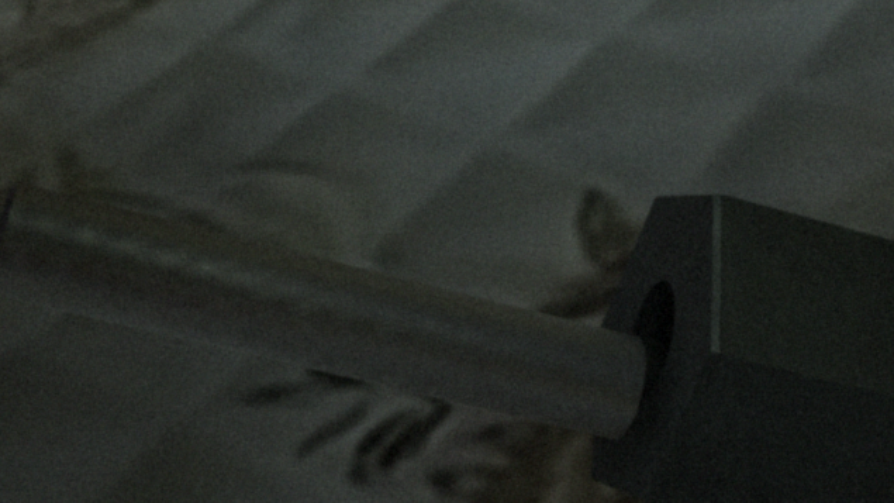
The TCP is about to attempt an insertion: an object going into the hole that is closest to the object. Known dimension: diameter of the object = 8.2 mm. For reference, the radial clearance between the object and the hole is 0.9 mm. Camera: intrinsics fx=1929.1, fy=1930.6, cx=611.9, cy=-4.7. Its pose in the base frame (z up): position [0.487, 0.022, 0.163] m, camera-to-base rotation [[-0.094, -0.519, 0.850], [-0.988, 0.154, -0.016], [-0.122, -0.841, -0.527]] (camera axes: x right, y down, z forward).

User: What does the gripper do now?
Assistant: Move the object 0.004 m up in the image and 0.004 m away from the camera. Then slide it straight in.

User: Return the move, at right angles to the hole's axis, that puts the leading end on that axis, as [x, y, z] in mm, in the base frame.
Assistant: [5.9, -0.3, 0.6]

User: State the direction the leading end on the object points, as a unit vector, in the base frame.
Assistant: [0.00, -0.87, -0.49]

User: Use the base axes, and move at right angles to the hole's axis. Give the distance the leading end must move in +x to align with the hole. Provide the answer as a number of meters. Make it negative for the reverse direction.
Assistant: 0.006

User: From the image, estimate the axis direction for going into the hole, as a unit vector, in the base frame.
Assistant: [0.00, -0.87, -0.48]

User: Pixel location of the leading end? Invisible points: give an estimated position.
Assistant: (625, 387)

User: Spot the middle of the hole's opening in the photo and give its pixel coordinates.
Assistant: (650, 340)

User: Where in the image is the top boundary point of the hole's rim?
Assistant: (664, 279)

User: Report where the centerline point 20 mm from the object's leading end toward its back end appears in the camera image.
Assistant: (387, 330)

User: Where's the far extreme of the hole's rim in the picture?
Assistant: (631, 336)

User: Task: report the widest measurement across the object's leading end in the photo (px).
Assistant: 104

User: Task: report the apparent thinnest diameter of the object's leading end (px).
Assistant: 34

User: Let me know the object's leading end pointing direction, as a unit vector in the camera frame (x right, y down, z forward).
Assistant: [0.92, 0.28, 0.28]

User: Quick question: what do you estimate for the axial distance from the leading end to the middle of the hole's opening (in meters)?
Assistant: 0.003

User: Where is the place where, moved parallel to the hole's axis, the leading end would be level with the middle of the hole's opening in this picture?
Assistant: (655, 394)

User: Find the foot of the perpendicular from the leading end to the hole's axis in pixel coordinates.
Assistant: (621, 332)
